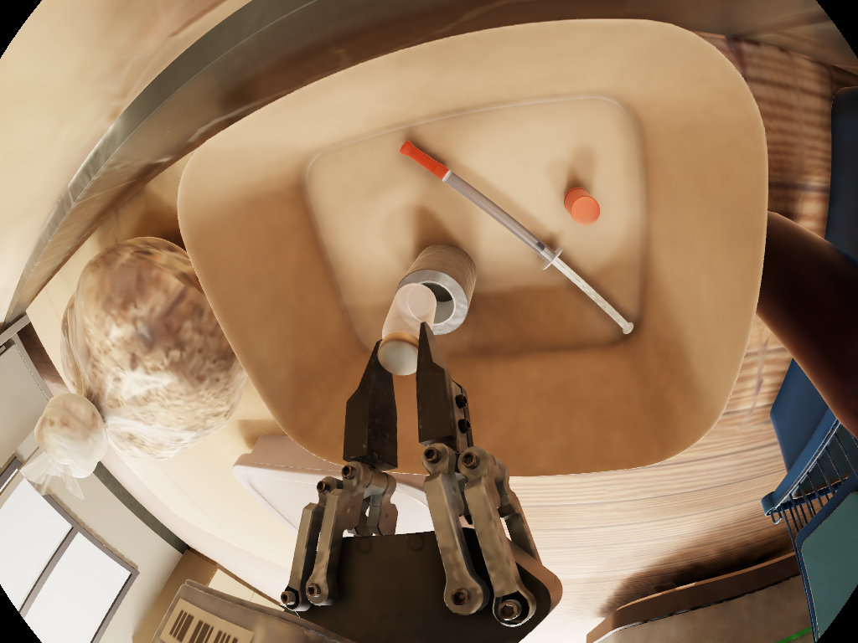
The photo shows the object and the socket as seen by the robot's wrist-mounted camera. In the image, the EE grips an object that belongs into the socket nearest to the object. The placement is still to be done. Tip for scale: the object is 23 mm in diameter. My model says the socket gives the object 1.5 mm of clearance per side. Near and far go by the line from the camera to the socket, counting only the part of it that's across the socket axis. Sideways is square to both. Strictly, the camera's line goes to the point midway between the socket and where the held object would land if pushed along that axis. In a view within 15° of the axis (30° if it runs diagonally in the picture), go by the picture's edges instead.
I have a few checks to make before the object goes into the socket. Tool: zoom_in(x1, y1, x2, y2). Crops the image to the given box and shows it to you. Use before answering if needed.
zoom_in(330, 230, 470, 370)
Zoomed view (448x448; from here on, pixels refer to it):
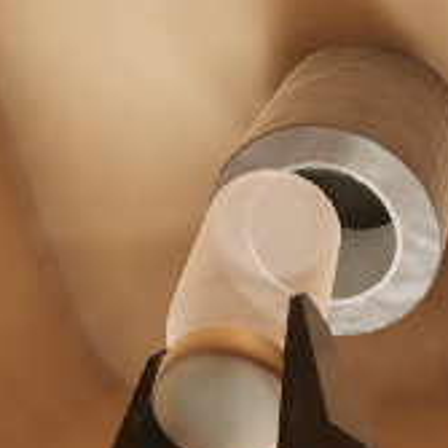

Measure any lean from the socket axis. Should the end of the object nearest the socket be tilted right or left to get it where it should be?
right

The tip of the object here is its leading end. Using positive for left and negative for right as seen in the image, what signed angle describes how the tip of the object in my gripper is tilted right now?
6°

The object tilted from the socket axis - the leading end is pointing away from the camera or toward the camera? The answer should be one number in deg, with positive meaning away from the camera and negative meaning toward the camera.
+3

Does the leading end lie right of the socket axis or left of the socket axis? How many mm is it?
left, 8.1 mm
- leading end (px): [274, 226]
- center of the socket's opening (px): [322, 235]
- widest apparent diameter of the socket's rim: 150 px
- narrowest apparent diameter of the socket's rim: 127 px
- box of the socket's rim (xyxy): [250, 168, 396, 299]
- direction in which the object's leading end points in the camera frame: [0.10, -0.53, 0.84]
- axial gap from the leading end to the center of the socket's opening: 2.8 mm
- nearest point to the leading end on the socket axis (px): [318, 243]
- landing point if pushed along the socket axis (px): [278, 218]
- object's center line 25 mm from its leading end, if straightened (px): [232, 302]
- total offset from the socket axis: 8.2 mm
